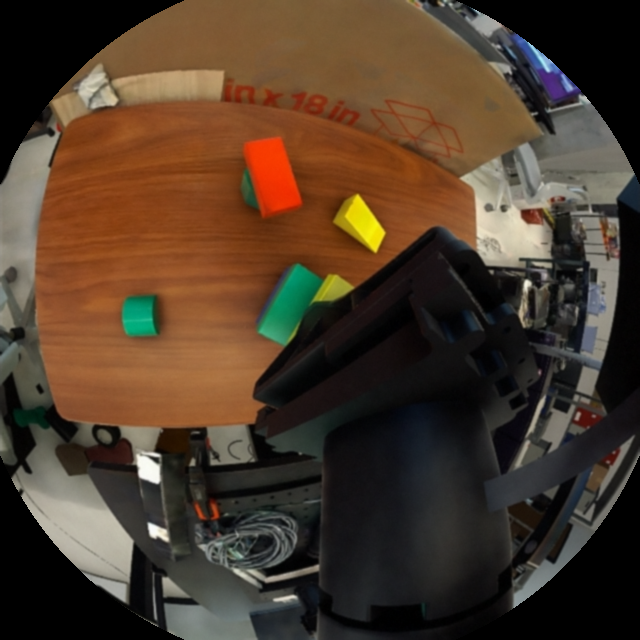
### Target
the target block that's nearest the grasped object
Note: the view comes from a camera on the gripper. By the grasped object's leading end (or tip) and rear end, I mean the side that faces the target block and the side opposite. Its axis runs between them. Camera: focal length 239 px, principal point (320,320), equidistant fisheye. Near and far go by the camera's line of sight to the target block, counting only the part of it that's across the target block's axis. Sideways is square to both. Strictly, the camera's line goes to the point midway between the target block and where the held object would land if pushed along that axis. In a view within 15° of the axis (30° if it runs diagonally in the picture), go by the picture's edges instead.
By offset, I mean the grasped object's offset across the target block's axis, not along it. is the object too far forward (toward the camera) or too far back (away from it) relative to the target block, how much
too far back, 21.1 mm
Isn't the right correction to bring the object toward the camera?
Yes
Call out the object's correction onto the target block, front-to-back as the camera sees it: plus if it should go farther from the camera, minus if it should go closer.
-21.1 mm
